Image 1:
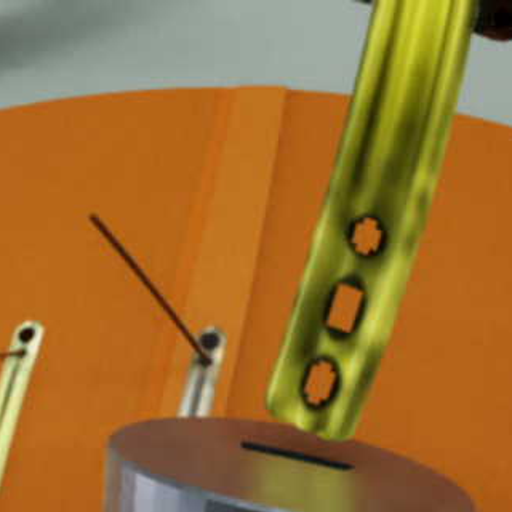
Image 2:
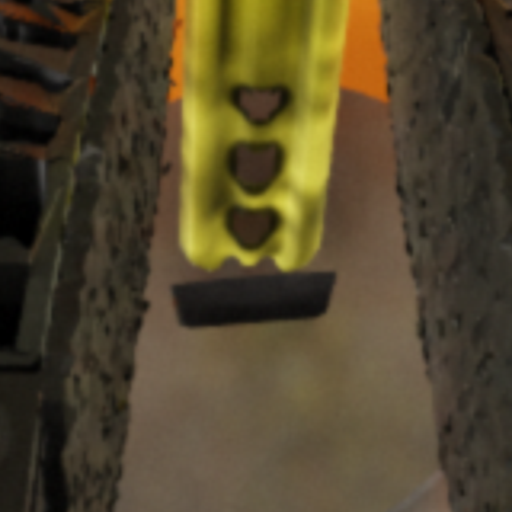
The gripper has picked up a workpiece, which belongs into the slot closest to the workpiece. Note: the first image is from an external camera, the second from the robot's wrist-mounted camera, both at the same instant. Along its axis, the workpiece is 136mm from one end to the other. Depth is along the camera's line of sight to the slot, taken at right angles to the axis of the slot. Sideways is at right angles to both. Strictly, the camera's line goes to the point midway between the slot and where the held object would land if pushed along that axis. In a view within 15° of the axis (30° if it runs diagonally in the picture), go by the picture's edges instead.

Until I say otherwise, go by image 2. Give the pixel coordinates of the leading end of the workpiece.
(249, 262)
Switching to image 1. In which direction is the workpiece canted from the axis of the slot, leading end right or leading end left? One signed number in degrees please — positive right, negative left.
-10.7
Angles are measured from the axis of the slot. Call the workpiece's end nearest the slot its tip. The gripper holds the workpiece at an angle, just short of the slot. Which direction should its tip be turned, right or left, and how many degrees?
Right, 10.7 degrees
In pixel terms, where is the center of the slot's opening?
(295, 455)
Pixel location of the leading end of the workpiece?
(303, 429)
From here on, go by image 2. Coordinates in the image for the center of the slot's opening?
(252, 299)
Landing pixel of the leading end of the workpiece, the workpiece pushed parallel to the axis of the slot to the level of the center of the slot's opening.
(254, 279)
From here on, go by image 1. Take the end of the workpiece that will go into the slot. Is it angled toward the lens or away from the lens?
Away from the lens
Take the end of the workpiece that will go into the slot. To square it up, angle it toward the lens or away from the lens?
Toward the lens
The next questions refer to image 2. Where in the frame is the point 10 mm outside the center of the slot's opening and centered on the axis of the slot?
(236, 249)
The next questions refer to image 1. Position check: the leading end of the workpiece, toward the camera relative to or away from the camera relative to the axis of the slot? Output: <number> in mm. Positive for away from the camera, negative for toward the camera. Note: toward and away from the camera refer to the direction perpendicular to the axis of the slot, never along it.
2.1
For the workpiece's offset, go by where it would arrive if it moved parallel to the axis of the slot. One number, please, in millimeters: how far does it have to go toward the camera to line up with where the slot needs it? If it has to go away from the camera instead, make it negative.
+2.1 mm
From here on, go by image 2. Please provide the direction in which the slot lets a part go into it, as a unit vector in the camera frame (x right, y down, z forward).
[0.10, 0.68, 0.73]
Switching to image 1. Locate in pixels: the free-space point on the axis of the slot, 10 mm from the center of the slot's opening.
(306, 384)
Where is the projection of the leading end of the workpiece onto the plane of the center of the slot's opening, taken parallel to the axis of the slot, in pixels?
(299, 453)
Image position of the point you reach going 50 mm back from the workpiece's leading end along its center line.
(403, 98)
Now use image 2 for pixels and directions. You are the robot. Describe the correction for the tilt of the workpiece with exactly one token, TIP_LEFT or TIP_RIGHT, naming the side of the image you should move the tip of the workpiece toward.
TIP_RIGHT
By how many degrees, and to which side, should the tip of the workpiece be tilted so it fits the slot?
10.2° to the right
